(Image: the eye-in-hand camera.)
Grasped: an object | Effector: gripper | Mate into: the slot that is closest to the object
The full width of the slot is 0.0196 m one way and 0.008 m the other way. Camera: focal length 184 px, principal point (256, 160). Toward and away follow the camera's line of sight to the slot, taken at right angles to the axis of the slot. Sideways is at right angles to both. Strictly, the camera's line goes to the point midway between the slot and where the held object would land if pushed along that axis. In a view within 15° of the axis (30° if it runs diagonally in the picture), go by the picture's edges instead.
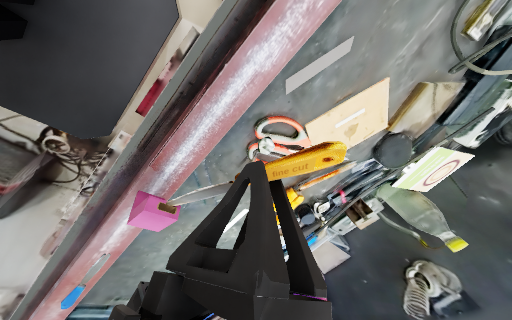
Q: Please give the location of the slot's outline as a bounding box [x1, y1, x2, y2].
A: [157, 202, 176, 214]

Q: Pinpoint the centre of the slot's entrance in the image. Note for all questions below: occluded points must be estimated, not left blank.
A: (167, 208)

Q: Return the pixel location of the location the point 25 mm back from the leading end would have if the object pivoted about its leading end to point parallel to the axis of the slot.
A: (178, 196)

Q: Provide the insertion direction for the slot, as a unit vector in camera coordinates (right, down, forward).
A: [-0.72, 0.47, 0.52]

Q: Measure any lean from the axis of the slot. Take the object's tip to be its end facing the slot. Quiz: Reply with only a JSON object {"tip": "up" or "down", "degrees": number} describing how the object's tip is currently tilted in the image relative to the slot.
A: {"tip": "up", "degrees": 11}

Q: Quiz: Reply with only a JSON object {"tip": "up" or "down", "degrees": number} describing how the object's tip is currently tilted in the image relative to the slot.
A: {"tip": "up", "degrees": 11}

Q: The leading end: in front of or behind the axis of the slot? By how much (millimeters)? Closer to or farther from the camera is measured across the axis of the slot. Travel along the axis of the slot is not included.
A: 1.6 mm behind

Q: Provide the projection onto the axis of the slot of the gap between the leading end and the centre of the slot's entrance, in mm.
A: 2.6

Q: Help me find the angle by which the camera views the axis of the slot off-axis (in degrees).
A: 30

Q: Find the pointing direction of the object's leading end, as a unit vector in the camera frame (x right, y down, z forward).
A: [-0.79, 0.29, 0.54]

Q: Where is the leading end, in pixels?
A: (167, 204)

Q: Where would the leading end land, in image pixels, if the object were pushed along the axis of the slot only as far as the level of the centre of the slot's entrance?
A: (166, 205)

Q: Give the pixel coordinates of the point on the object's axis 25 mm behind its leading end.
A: (180, 200)

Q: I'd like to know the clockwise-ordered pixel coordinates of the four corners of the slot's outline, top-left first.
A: (159, 202), (176, 207), (174, 214), (157, 209)

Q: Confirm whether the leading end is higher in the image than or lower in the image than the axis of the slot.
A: higher

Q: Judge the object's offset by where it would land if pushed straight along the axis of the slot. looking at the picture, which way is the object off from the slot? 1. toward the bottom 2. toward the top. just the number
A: 2
